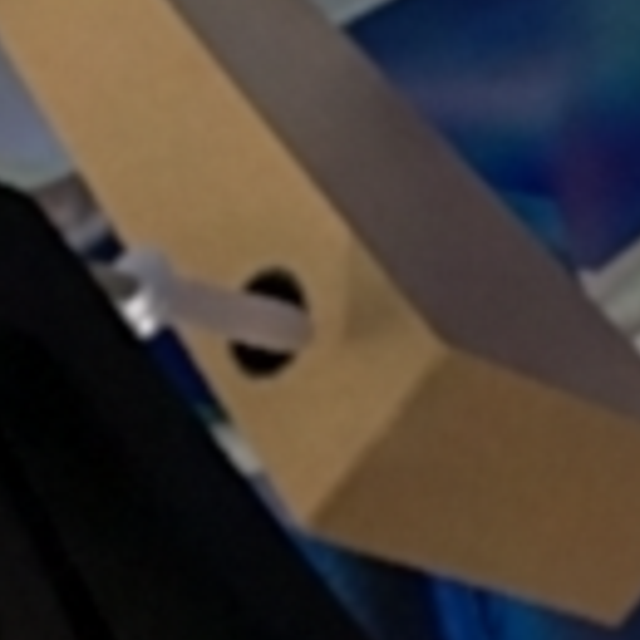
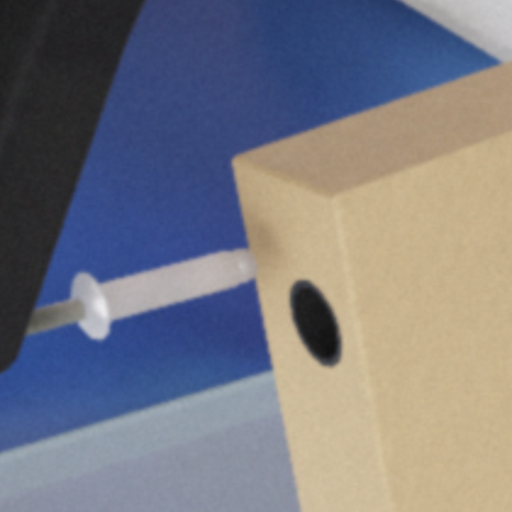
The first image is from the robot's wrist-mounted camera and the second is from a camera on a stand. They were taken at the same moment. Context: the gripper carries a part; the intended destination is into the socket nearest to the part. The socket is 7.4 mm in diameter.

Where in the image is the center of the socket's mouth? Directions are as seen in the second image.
(315, 323)
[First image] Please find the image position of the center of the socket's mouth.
(266, 322)
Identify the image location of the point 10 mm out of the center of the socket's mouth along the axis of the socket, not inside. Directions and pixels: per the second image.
(226, 359)
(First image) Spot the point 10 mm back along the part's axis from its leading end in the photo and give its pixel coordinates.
(214, 309)
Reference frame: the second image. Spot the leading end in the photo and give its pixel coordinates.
(254, 262)
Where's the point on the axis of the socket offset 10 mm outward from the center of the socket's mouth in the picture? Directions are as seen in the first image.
(176, 288)
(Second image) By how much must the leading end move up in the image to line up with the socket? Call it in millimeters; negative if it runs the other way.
-7.3
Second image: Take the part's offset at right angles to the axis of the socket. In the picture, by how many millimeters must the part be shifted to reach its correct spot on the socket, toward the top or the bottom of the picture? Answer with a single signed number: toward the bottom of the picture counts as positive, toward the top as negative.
+7.3 mm
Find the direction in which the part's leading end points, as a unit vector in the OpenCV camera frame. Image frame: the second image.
[0.76, -0.33, 0.56]
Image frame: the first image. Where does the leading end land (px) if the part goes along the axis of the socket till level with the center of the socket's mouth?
(334, 343)
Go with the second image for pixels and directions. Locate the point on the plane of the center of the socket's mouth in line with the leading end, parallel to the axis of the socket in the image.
(283, 251)
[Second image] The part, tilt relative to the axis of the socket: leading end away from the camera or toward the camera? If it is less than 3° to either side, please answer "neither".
Away
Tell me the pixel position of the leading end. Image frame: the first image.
(305, 332)
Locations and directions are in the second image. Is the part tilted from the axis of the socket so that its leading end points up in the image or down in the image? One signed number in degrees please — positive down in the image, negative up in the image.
+5
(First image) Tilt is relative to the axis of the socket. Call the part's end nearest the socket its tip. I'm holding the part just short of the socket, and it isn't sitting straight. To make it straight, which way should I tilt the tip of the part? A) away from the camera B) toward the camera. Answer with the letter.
B
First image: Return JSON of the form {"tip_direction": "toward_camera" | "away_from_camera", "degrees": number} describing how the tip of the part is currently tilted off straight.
{"tip_direction": "away_from_camera", "degrees": 4}
